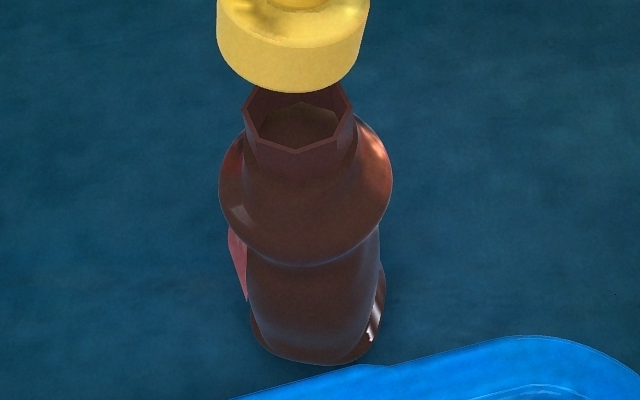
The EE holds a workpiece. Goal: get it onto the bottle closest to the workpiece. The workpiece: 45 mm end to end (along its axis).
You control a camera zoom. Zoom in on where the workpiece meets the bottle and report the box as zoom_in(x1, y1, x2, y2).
zoom_in(160, 0, 380, 220)
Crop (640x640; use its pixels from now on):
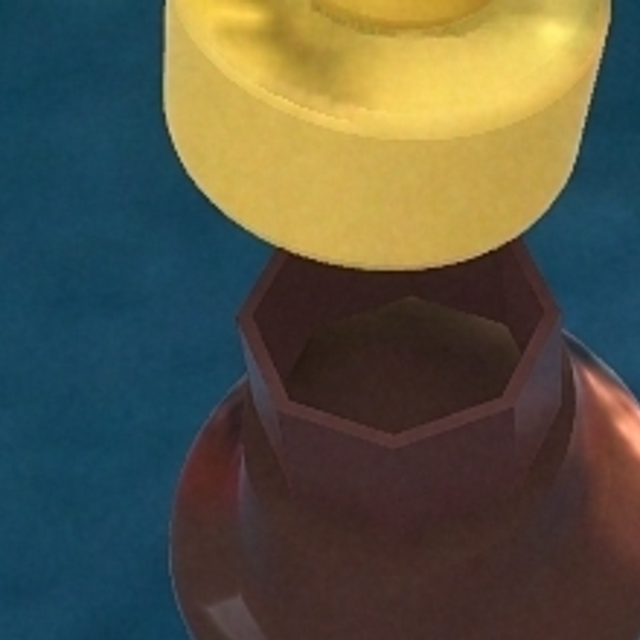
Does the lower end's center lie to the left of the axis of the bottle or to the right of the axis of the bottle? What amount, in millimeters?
0.5 mm left
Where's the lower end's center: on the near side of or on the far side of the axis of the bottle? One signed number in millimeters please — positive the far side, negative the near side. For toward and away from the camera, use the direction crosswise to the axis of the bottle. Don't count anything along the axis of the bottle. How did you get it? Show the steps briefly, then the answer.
Lower end at (372, 121), bottle at (399, 311)
Gap along the axis ≈ 19.4 mm
Pushed straight on, it lands at (389, 264)
Its miss has a component of 48.7 px to the far side
Scale that way ≈ 8.55 px/mm
Offset = 48.7 / 8.55 = 5.7 mm
=> 5.7
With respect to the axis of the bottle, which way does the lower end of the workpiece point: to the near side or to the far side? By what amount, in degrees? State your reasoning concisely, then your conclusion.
If it were straight, the workpiece would be seen about 43° from end-on
It's seen about 45° from end-on
Its rear end leans 45 - 43 = 2° to the far side, so its lower end points to the near side
=> 2 degrees to the near side
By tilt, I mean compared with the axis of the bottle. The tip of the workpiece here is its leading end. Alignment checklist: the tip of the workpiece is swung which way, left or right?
left
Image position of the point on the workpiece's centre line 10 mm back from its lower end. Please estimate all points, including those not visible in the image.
(383, 34)
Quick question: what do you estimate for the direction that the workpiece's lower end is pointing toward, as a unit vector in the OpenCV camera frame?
[-0.13, 0.53, 0.84]
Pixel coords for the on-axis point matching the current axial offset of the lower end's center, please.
(383, 171)
